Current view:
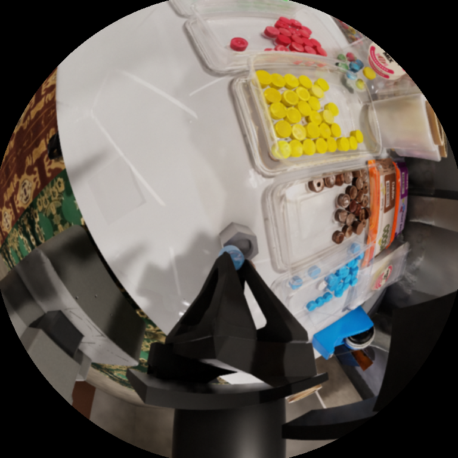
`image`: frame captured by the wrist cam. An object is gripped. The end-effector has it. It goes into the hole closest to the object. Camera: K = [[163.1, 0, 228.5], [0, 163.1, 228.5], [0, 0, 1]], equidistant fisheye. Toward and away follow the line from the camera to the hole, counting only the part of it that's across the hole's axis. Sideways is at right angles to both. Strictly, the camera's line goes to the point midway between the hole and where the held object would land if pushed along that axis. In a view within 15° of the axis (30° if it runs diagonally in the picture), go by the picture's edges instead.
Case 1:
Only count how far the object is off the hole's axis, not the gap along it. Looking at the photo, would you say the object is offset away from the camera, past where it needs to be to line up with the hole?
No
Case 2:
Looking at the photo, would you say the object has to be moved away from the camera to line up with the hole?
Yes
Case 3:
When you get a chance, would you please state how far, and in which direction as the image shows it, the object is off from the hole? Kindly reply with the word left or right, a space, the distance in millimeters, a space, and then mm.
left 12.1 mm
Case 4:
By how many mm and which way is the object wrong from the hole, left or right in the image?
12.1 mm left
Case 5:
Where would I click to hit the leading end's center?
[229, 255]
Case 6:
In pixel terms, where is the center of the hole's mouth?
[241, 249]
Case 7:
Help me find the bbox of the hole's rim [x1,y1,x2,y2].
[229, 237, 253, 260]
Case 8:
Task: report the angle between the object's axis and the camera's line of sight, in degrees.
29.7
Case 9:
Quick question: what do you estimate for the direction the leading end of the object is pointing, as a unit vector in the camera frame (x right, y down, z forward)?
[-0.25, -0.28, 0.93]
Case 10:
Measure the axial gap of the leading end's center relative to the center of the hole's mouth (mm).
10.1
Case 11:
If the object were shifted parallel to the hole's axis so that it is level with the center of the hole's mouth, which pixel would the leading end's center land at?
[227, 250]
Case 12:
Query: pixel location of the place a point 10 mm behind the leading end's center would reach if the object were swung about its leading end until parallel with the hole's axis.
[231, 261]
